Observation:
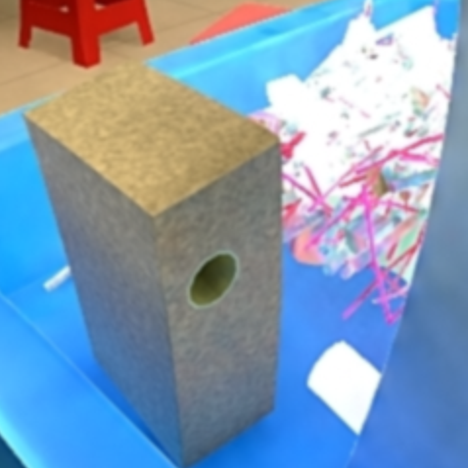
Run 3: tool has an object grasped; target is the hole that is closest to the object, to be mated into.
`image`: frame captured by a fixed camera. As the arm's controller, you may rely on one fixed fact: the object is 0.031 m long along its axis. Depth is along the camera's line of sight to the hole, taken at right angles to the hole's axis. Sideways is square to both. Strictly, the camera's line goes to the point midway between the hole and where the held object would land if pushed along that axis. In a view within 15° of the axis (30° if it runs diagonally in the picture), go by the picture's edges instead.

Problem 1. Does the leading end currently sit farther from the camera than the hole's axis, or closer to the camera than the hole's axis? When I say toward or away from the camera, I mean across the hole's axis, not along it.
Closer

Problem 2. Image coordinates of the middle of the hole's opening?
[213, 280]

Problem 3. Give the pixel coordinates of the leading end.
[327, 365]

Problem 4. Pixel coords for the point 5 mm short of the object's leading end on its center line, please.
[358, 393]

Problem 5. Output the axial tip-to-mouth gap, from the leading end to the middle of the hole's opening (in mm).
21.5 mm

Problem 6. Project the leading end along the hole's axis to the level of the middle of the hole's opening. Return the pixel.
[213, 262]
